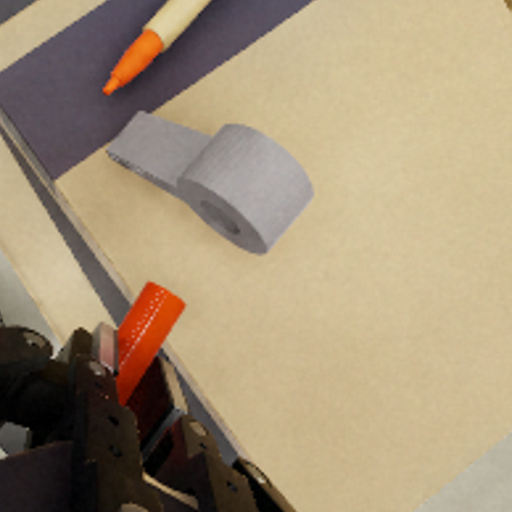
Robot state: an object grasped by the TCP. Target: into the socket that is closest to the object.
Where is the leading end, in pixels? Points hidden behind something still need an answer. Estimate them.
x=167, y=292
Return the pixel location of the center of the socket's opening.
x=219, y=217
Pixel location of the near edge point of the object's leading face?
x=169, y=290
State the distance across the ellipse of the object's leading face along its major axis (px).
46 px
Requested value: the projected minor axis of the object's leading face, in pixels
5 px
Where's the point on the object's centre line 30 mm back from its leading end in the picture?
x=123, y=364
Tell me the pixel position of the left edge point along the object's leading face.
x=147, y=280
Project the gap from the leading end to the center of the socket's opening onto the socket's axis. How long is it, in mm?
33 mm
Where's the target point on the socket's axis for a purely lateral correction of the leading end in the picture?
x=160, y=286
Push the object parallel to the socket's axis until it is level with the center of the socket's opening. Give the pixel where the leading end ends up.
x=225, y=224
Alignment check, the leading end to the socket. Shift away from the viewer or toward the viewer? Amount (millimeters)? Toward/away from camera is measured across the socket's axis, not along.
Can't tell exactly from this view: somewhere between 7 mm toward and 8 mm away. I'd look again from closer, or from another side.
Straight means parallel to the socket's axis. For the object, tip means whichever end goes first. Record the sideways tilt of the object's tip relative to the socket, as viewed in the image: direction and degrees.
Left, 9°
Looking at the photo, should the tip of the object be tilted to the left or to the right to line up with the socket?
To the right.
